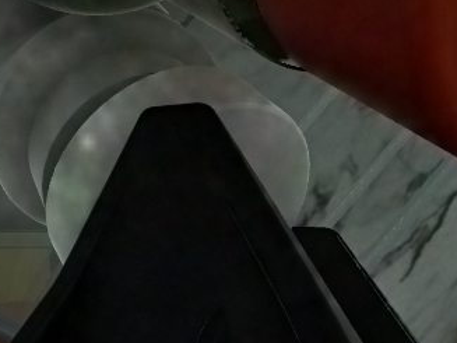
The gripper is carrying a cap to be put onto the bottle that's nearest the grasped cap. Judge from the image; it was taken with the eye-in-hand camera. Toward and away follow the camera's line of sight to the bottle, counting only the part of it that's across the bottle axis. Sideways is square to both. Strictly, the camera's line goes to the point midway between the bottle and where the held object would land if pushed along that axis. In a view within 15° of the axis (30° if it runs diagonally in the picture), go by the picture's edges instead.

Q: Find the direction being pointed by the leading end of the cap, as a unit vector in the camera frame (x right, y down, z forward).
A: [-0.53, -0.40, 0.75]
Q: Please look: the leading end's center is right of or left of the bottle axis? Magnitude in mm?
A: right, 2.0 mm
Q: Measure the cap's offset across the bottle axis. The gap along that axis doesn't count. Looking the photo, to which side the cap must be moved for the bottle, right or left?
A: Left
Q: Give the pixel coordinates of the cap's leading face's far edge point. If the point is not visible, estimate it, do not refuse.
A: (210, 237)
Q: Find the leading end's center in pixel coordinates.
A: (165, 175)
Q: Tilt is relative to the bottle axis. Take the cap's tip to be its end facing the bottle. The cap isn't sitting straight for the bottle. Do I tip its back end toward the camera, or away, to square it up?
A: Toward
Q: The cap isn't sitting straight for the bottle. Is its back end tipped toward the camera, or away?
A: Away
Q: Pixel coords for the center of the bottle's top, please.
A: (147, 169)
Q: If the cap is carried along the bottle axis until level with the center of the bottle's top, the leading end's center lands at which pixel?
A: (156, 163)
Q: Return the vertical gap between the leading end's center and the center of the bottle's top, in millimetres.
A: 5.0 mm
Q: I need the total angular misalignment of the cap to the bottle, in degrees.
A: 9 degrees
